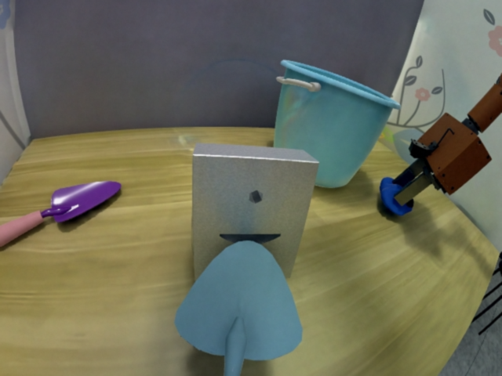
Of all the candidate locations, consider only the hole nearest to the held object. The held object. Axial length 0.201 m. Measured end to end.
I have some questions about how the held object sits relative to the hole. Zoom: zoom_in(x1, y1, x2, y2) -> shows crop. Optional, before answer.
zoom_in(130, 146, 360, 376)
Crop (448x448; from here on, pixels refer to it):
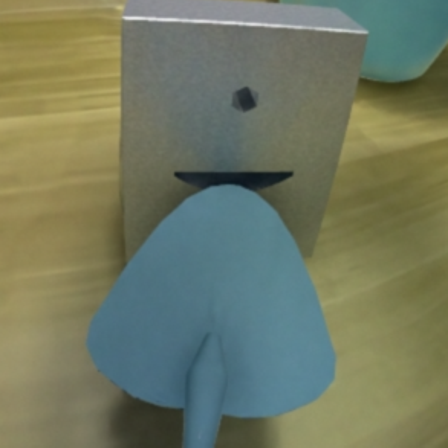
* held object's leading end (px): (234, 186)
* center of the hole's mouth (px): (234, 183)
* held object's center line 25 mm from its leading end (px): (227, 237)
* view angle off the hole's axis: 38 deg
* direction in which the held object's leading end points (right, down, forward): [0.09, -0.57, 0.82]
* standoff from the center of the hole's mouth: 2.0 mm
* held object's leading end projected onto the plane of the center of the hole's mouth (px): (233, 183)
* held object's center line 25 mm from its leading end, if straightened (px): (244, 228)
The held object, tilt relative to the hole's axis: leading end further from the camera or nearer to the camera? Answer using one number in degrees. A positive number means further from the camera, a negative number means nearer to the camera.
-8
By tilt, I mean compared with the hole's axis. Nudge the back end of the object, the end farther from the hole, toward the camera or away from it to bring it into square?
Toward the camera
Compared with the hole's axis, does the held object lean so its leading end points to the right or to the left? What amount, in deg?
16 deg right
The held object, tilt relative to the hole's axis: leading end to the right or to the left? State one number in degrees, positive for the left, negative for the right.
-16
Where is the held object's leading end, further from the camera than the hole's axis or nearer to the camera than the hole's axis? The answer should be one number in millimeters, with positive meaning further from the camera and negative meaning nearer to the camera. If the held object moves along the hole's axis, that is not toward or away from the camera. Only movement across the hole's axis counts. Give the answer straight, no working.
-0.1
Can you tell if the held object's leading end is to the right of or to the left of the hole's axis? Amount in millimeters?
0.4 mm left
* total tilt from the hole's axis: 18 deg
